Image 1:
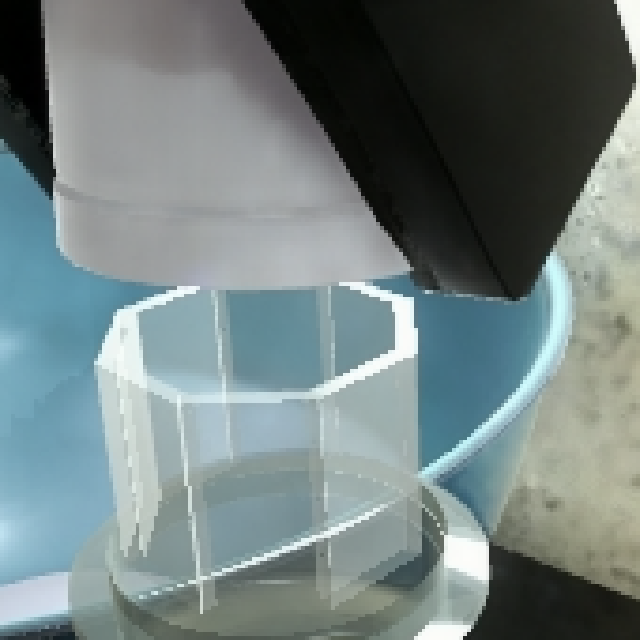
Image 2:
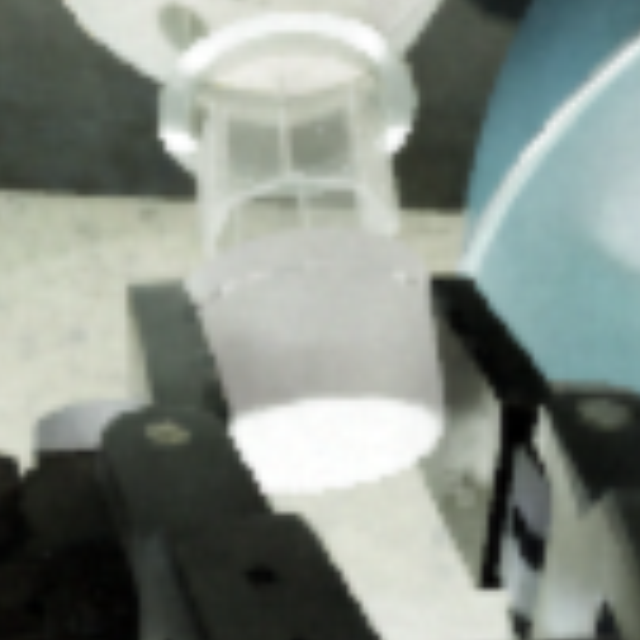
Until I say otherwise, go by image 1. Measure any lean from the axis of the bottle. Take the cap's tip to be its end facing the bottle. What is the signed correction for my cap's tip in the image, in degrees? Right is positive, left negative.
2°
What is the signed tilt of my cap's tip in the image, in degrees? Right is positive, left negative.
-2°
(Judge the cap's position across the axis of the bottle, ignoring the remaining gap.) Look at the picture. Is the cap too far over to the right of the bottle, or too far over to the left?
right
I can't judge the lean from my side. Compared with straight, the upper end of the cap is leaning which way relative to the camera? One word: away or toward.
away
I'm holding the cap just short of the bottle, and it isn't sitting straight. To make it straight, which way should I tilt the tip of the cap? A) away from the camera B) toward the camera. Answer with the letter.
A
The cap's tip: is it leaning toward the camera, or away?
toward
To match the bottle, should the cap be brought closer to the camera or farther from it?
Closer
